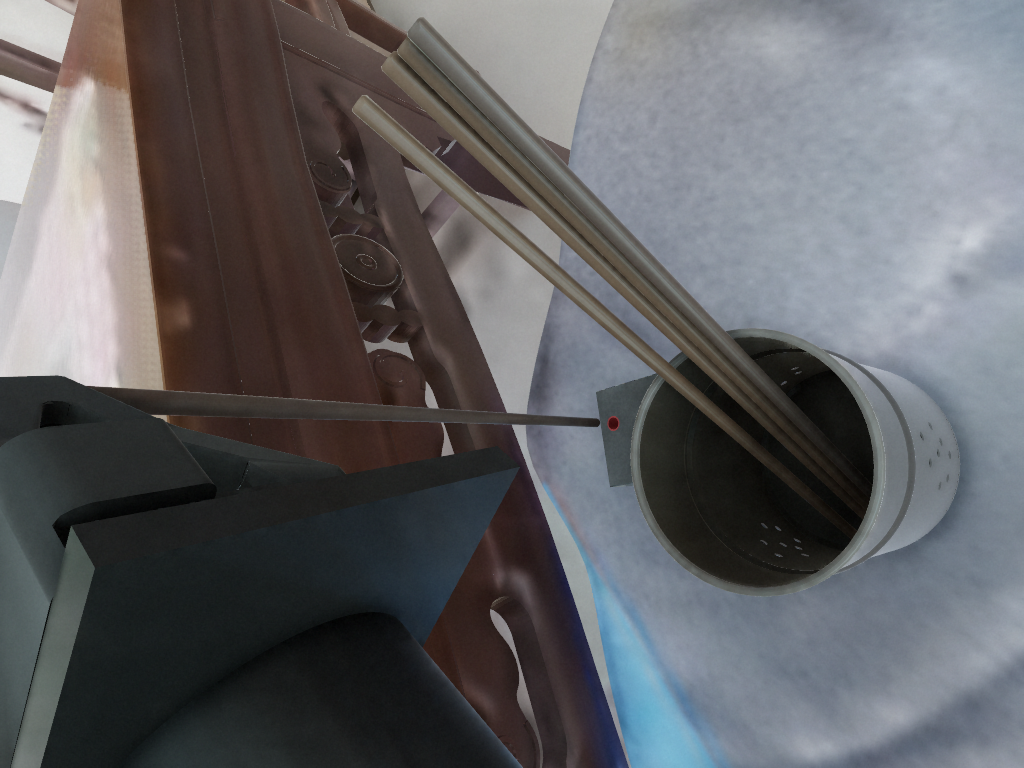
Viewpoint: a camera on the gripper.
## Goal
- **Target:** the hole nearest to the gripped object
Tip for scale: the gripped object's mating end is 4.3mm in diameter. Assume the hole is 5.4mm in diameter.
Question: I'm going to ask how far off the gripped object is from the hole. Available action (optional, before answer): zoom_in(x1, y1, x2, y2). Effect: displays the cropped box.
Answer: zoom_in(540, 380, 640, 480)
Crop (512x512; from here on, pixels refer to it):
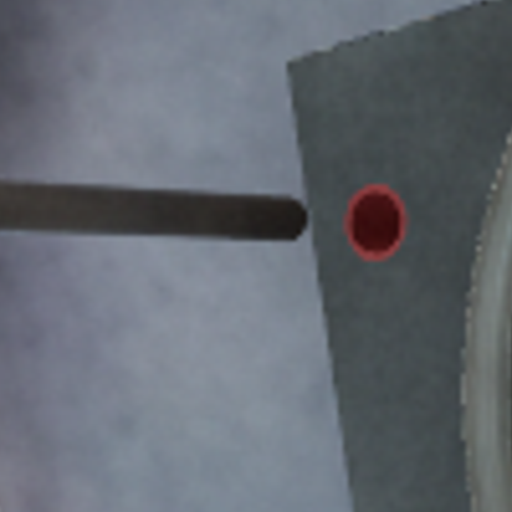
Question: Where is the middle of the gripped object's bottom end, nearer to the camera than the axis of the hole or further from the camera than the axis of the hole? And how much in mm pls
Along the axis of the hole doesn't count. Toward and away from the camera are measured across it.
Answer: Further, 2.7 mm
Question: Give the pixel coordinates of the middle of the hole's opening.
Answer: [375, 222]
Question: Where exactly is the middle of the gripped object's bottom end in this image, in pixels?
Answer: [294, 219]
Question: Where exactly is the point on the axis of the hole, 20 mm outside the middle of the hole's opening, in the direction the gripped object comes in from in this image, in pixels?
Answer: [229, 214]
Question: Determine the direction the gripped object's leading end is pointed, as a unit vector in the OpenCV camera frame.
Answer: [0.72, 0.07, 0.70]
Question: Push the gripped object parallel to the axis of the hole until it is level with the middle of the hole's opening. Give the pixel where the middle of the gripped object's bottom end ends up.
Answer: [351, 222]
